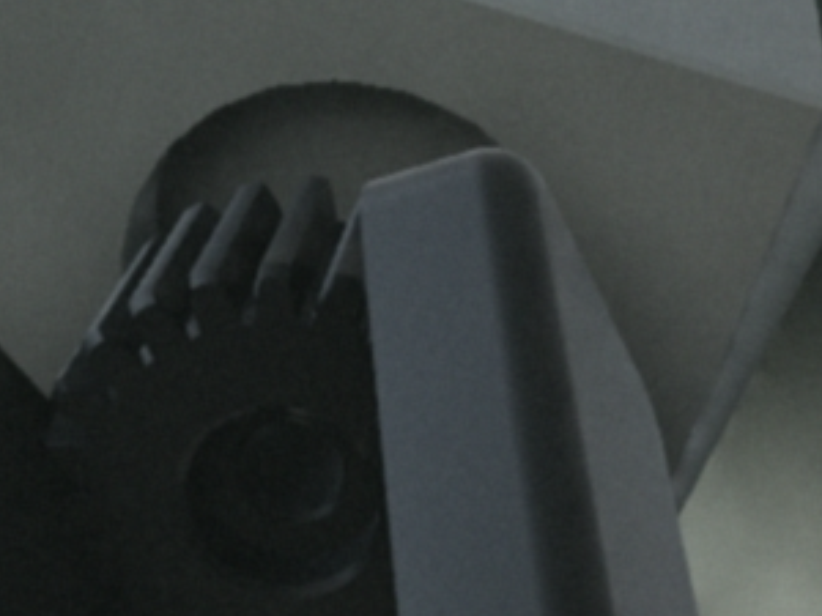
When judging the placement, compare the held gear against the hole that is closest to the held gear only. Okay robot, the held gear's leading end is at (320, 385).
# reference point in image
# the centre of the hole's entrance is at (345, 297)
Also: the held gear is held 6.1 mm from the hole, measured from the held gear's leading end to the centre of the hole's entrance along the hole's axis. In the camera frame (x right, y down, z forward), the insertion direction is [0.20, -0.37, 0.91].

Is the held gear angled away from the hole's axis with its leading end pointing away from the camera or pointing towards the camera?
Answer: Away

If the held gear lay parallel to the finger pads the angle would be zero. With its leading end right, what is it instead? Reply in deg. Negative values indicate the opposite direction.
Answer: 0

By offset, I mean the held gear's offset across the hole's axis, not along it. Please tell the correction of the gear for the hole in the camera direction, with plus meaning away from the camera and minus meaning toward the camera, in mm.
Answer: -1.6 mm

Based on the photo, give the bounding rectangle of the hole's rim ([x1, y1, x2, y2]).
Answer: [122, 80, 579, 495]

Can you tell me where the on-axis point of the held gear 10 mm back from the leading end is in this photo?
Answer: (286, 483)

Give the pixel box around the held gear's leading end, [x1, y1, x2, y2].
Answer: [103, 172, 545, 582]

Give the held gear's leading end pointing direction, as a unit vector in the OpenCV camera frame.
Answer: [0.18, -0.29, 0.94]

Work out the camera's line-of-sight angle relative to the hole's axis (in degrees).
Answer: 29°

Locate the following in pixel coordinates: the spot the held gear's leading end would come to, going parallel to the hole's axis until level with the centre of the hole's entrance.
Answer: (341, 324)
